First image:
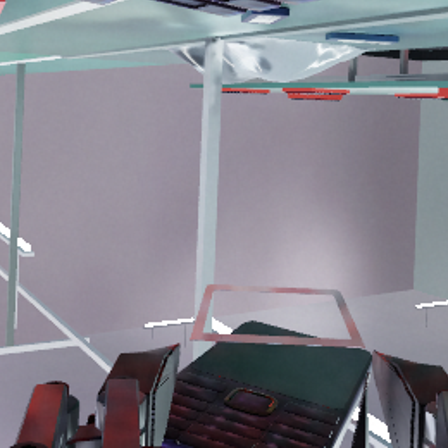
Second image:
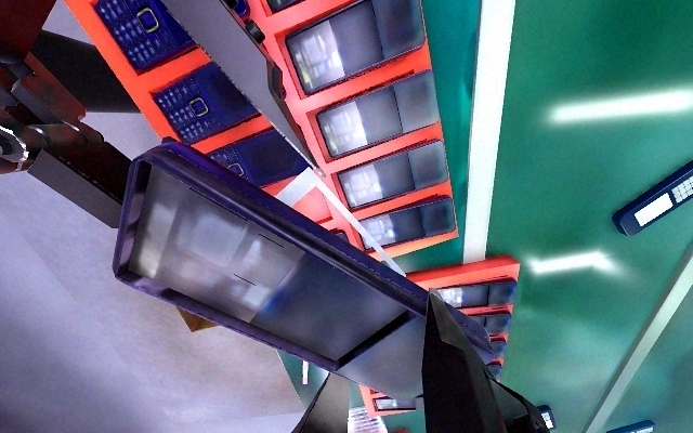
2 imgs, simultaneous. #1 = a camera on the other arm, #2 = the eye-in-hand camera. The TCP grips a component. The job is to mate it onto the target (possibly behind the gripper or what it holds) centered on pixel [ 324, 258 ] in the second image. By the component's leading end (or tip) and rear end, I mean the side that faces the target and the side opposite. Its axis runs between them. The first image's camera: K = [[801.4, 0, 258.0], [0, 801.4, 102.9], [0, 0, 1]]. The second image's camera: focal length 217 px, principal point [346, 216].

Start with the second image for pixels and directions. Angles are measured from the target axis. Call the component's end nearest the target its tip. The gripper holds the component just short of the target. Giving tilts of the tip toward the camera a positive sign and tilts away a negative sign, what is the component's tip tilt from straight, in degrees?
+6°

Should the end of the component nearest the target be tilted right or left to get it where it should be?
left

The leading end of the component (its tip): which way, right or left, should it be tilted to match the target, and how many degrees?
Left, 6°

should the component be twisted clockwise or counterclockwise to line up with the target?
clockwise

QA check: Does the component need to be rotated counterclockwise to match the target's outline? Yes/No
No

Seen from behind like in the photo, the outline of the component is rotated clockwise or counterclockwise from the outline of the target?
counterclockwise
